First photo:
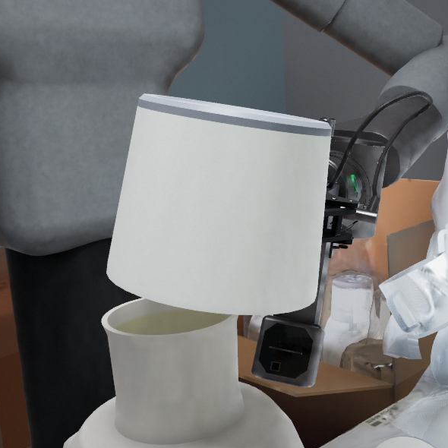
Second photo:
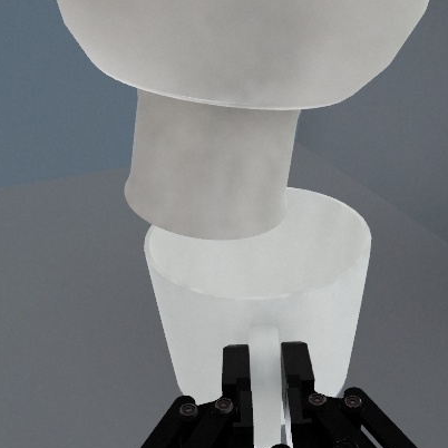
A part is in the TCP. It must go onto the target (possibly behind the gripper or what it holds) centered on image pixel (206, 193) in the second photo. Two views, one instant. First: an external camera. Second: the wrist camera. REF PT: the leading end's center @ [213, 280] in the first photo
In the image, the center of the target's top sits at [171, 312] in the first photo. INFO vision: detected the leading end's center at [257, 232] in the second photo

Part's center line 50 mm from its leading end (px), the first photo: [229, 167]
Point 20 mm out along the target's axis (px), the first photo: [168, 270]
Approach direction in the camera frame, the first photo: [0.04, 0.98, 0.21]
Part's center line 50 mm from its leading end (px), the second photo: [260, 329]
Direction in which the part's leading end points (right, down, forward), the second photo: [-0.06, -0.90, -0.44]
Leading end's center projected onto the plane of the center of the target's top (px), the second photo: [264, 196]
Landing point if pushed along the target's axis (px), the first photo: [216, 316]
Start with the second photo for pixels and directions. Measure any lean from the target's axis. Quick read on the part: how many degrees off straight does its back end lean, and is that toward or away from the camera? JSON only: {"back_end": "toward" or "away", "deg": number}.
{"back_end": "toward", "deg": 3}
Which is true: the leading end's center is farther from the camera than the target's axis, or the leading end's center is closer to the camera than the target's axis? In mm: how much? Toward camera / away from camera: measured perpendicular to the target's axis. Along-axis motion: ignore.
Farther, 5.4 mm
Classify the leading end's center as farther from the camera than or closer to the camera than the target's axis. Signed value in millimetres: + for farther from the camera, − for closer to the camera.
5.4
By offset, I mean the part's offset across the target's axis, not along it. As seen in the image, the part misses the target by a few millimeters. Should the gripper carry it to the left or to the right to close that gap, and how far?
To the left, 21.9 mm
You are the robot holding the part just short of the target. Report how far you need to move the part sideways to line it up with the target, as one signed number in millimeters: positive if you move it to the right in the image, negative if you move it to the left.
-21.9 mm
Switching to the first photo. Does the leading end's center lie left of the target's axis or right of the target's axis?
Right
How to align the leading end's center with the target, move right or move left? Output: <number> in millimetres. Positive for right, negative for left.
-19.4
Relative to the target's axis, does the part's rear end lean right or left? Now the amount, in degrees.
Right, 11 degrees
